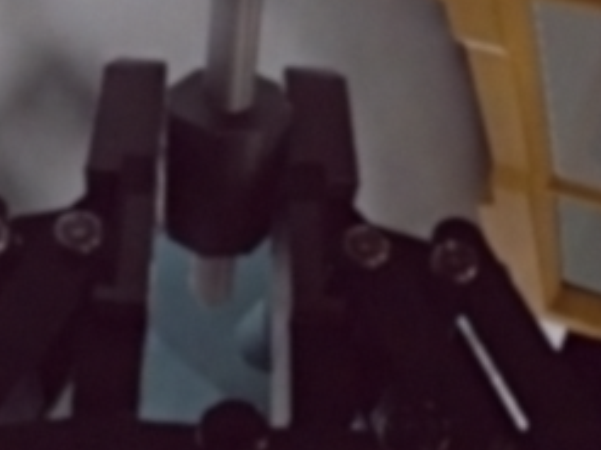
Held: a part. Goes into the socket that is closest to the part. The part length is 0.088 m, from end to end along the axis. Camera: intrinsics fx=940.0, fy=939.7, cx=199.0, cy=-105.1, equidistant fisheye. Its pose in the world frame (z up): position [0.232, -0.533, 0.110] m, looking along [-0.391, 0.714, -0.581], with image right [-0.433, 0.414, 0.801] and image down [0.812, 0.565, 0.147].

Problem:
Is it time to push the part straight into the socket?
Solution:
Not yet. Tilt the part's tail end 7.8 deg left, pivoting on its leading end. Shift the part 12.0 mm right and 1.7 mm farther from the camera. Then guide it straight in.
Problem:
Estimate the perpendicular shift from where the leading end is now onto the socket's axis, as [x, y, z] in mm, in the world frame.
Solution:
[-7.0, 5.0, 8.6]
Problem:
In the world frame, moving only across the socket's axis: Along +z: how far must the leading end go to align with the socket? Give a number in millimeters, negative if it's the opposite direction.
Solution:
8.6
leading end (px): (210, 300)
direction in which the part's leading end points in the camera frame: [-0.05, 0.93, 0.37]
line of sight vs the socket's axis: 42.3 deg
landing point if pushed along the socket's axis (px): (216, 348)
